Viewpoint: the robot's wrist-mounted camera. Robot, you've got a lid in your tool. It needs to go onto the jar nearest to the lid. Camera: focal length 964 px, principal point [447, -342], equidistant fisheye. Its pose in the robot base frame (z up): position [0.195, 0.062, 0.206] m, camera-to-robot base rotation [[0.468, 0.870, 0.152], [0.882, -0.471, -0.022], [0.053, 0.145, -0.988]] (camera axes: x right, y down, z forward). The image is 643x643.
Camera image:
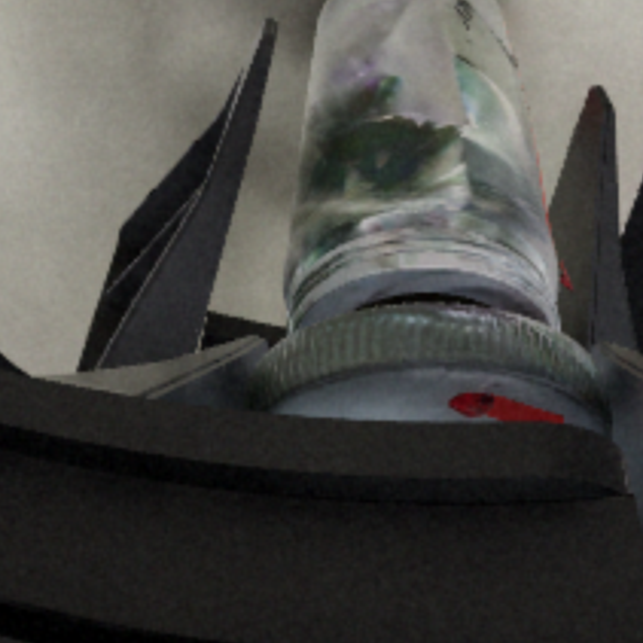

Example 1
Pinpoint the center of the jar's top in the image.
[423, 355]
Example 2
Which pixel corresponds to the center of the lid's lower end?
[425, 408]
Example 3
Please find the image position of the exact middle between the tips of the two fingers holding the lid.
[422, 365]
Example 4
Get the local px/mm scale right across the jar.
6.0
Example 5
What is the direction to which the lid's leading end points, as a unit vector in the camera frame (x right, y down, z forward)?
[-0.05, -0.18, 0.98]
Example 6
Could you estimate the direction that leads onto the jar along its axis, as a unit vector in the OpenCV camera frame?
[-0.05, -0.14, 0.99]
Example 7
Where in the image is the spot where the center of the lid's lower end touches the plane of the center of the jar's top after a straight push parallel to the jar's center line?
[421, 320]
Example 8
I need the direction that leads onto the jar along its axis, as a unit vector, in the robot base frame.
[0.00, 0.00, -1.00]
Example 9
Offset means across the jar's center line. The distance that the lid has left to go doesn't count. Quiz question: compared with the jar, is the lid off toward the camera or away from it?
Toward it
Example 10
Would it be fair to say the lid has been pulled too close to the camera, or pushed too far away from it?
pulled
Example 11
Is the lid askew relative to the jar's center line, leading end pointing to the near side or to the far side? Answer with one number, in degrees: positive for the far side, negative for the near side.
-2
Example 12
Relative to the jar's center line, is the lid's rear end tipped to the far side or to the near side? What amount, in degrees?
2° to the far side
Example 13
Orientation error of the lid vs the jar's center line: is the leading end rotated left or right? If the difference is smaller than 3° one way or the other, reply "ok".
ok
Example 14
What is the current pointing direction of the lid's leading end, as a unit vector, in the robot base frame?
[-0.03, 0.02, -1.00]
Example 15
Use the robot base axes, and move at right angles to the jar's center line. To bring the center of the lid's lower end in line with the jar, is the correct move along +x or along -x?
+x
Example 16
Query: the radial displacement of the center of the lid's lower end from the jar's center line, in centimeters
0.95
